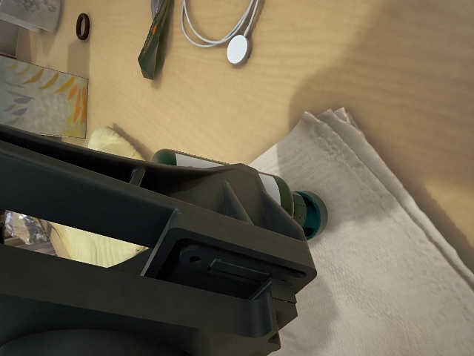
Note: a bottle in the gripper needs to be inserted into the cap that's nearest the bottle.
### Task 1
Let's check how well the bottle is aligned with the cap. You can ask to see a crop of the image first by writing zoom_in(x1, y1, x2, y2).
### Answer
zoom_in(230, 150, 340, 260)
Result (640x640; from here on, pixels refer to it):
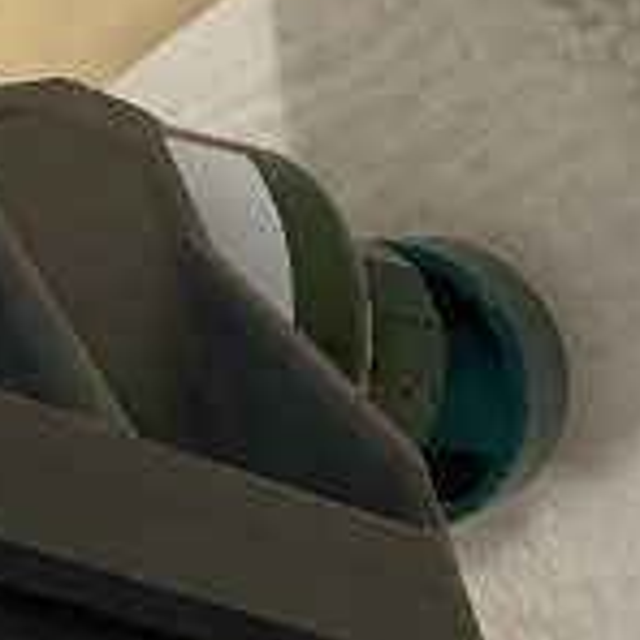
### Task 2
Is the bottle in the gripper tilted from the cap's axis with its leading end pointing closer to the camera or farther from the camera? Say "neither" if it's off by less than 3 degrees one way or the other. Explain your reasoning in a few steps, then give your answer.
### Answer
Leading end at (350, 370)
10 mm back along its center line: (288, 360)
If it were straight, that would be at (311, 379)
The difference has a component of 21.6 px farther from the camera
At about 7.16 px/mm, that's 21.6 / 7.16 = 3.0 mm
Its back end leans asin(3.0 / 10) = 17° that way, so its leading end points closer to the camera
So: closer
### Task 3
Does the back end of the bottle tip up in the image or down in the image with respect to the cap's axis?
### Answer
up
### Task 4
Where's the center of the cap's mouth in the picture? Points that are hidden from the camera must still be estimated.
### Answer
(382, 386)
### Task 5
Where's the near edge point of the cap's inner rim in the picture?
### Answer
(506, 357)
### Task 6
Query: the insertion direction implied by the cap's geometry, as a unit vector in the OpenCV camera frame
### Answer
[0.63, 0.00, 0.78]
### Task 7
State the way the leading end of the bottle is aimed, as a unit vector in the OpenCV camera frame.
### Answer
[0.86, 0.18, 0.47]
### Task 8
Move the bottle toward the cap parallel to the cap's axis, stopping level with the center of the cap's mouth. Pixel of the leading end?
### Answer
(381, 363)
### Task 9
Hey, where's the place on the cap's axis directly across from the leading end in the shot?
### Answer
(351, 394)
